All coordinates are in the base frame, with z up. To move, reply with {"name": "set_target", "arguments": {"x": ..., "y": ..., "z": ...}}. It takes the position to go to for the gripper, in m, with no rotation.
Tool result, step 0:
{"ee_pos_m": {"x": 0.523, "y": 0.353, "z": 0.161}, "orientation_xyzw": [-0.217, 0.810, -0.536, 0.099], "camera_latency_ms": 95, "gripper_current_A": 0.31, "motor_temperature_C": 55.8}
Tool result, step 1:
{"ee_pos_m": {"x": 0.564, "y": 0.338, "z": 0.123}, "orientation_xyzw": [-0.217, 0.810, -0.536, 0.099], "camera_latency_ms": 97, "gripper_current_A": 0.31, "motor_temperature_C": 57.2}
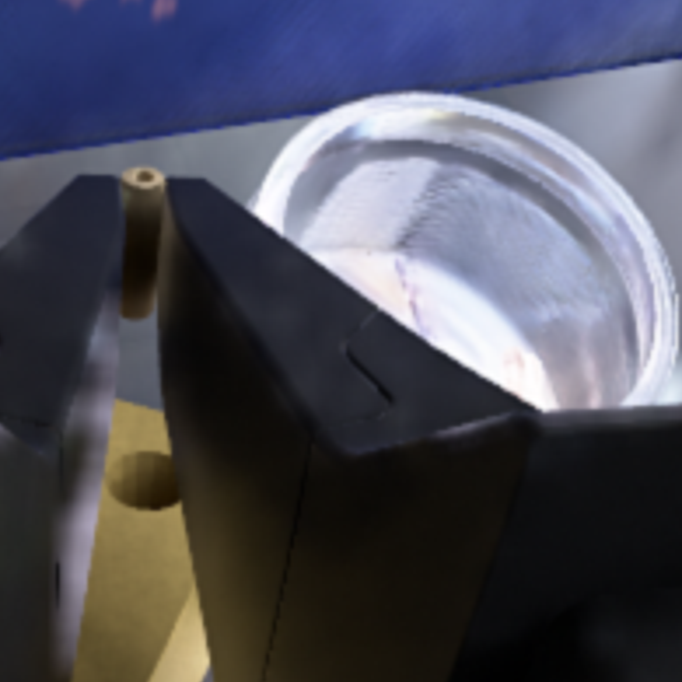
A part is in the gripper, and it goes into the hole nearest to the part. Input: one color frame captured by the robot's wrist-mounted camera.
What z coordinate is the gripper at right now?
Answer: 0.123

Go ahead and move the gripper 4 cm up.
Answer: {"name": "set_target", "arguments": {"x": 0.564, "y": 0.338, "z": 0.163}}

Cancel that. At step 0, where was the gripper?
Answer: {"x": 0.523, "y": 0.353, "z": 0.161}

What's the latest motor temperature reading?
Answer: 57.2 C
